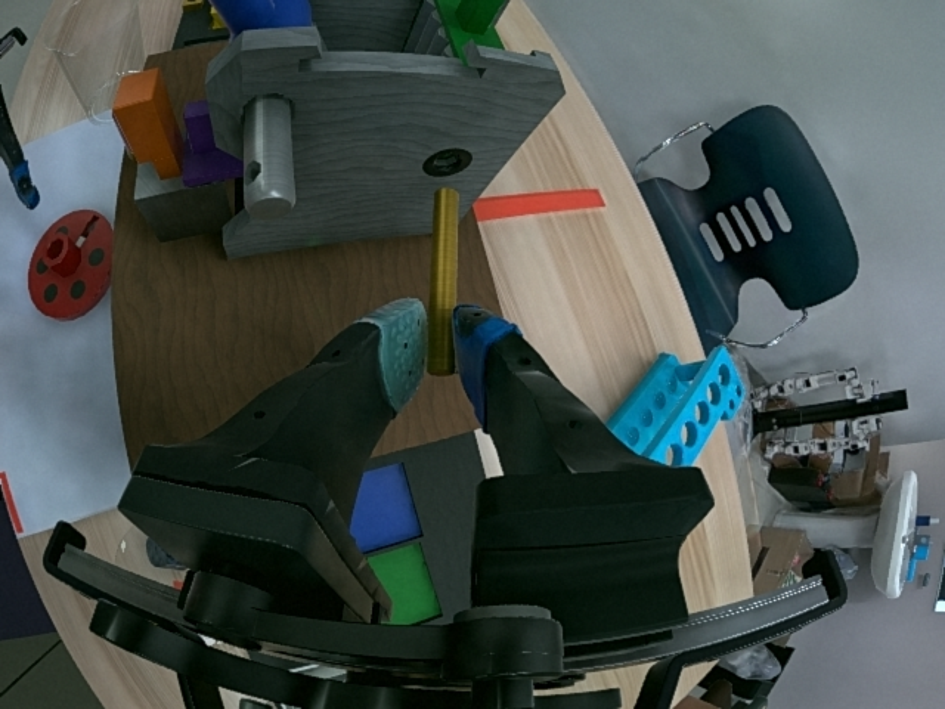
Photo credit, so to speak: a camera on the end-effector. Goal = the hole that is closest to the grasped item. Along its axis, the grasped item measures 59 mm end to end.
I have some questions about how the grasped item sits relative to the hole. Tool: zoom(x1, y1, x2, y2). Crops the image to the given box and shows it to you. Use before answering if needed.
zoom(390, 120, 560, 290)
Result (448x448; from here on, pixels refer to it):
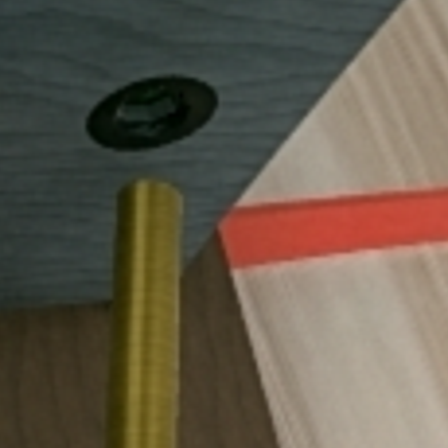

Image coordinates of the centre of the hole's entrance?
[152, 113]

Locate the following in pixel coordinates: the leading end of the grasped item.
[149, 195]

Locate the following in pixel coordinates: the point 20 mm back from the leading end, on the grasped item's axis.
[143, 335]

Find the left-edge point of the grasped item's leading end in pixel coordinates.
[117, 197]

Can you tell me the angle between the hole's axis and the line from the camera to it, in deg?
58

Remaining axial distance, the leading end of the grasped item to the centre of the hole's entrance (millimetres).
14.7 mm

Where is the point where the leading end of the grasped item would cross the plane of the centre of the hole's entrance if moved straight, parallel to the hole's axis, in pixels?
[126, 100]

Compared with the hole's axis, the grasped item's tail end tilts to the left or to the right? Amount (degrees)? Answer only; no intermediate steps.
12° left

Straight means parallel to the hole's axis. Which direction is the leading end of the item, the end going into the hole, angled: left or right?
right

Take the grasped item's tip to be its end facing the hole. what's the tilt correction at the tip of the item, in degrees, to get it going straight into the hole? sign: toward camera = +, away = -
+8°

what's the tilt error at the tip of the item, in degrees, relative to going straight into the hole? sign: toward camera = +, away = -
-8°

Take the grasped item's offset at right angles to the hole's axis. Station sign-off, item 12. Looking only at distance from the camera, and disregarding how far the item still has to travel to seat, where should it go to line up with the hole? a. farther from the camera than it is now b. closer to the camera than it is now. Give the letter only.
a

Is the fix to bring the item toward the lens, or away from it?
Away from the lens, 4.7 mm.
